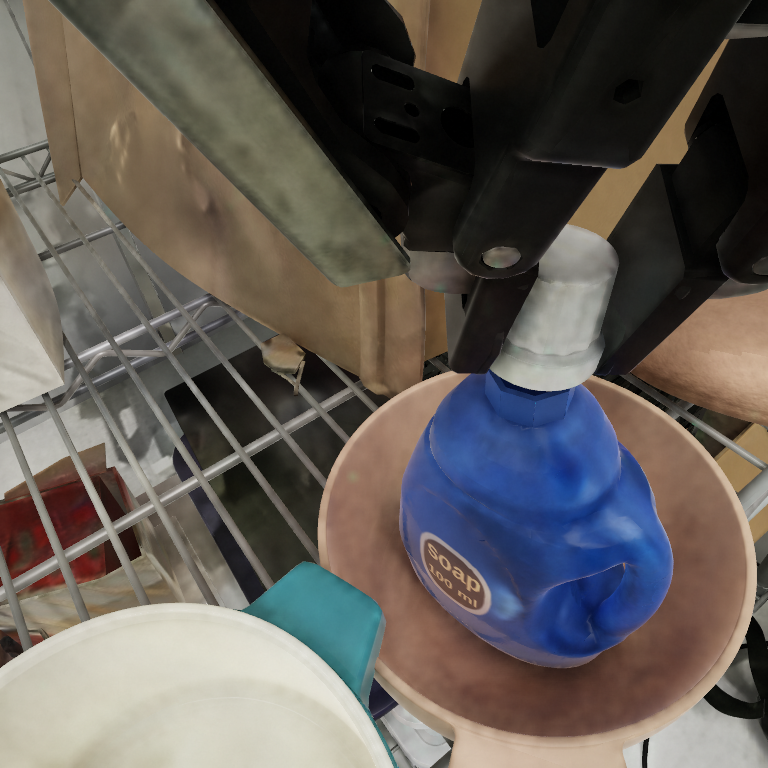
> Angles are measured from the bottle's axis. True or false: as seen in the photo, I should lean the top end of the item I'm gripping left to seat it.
True
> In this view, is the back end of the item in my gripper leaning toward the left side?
No
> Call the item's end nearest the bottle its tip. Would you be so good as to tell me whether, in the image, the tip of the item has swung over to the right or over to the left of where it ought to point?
It has swung 5° over to the left.
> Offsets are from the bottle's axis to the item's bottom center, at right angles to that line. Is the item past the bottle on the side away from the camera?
No
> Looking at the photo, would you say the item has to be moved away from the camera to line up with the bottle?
Yes
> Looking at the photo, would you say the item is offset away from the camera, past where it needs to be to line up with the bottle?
No
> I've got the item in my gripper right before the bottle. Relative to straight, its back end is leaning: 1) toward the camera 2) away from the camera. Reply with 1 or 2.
2
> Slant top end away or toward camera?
toward
